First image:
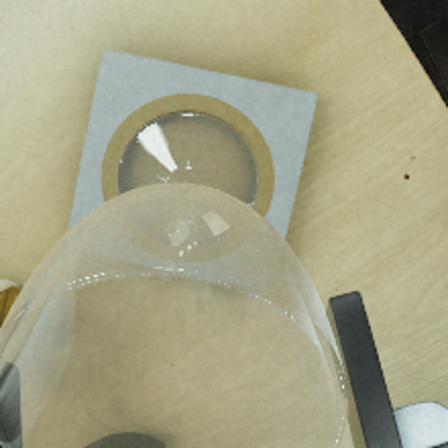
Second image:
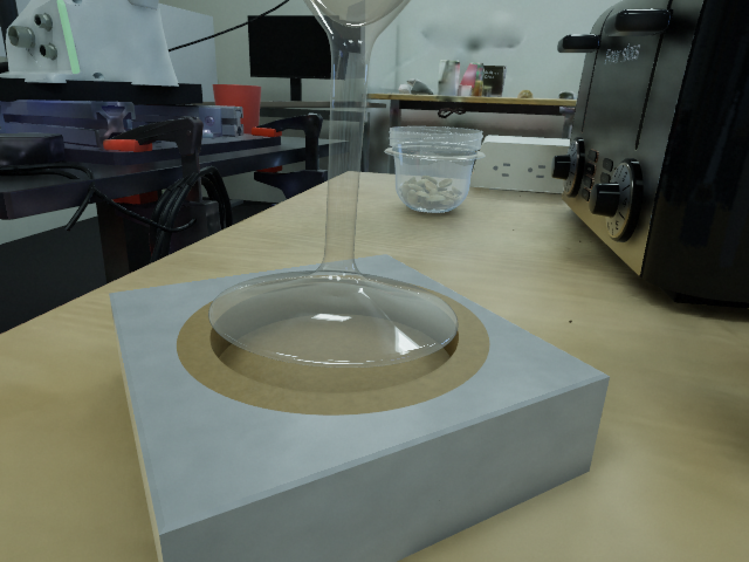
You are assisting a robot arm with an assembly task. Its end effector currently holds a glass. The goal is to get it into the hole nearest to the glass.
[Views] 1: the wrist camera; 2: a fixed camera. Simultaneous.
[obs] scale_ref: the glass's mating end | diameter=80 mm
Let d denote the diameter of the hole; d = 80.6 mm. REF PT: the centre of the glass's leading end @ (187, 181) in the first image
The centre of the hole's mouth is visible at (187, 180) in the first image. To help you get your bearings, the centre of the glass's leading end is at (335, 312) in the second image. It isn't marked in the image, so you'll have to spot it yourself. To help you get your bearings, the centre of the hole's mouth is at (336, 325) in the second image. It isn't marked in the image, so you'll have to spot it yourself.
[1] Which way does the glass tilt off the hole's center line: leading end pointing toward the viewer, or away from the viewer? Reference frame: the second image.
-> toward
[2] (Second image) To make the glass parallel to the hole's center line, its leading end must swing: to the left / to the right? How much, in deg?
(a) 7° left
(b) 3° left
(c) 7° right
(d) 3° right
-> d
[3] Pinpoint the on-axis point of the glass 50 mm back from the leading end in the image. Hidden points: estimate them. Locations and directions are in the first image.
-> (184, 208)
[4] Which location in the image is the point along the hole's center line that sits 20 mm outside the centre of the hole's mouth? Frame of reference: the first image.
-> (185, 187)
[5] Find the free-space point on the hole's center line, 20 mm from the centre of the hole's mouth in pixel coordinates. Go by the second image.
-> (337, 269)
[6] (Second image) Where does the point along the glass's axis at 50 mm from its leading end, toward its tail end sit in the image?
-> (344, 157)
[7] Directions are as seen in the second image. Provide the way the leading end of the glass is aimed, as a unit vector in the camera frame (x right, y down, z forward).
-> [-0.08, 0.95, 0.30]
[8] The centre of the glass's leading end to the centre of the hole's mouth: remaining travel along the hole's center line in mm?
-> 4.8 mm
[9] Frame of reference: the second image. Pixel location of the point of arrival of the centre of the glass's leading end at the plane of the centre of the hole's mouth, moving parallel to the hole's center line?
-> (335, 325)
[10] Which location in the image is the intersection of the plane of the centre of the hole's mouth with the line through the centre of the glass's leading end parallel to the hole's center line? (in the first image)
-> (187, 180)
